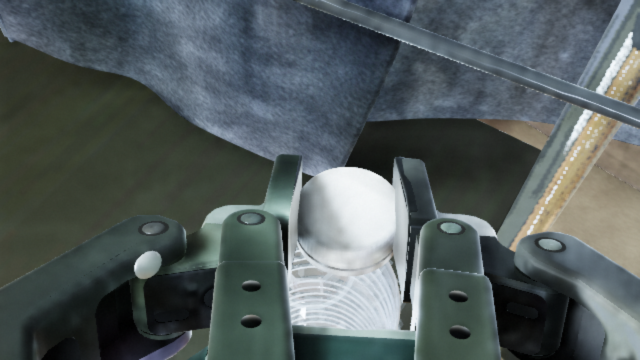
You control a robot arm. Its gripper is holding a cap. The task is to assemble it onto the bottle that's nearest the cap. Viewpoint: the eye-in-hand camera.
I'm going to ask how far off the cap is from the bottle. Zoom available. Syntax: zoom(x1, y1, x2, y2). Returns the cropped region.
zoom(180, 110, 430, 360)
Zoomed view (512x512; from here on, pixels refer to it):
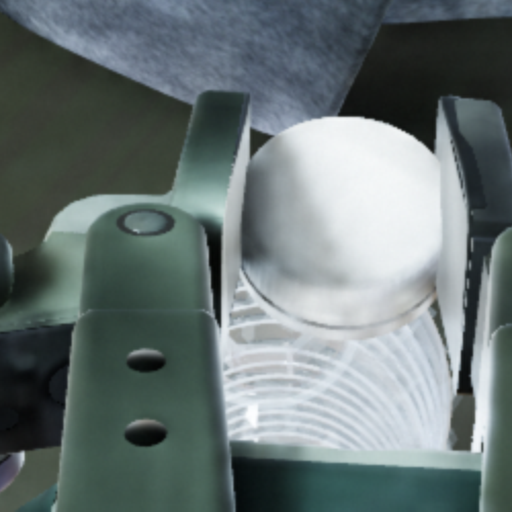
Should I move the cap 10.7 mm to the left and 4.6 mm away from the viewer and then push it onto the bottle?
No. Swing the cap's top 9° toward the viewer, pivoting on its leading end. Then make that move, and push it straight on.
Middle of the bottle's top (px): x=266, y=285
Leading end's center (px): x=342, y=249
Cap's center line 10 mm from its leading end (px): x=345, y=204
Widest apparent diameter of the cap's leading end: 214 px
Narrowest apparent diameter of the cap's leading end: 175 px
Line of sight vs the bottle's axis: 24°
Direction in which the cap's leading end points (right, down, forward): [0.00, 0.63, 0.77]
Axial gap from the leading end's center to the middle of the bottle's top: 22.1 mm
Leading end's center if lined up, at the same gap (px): x=262, y=218
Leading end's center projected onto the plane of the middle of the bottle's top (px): x=338, y=314
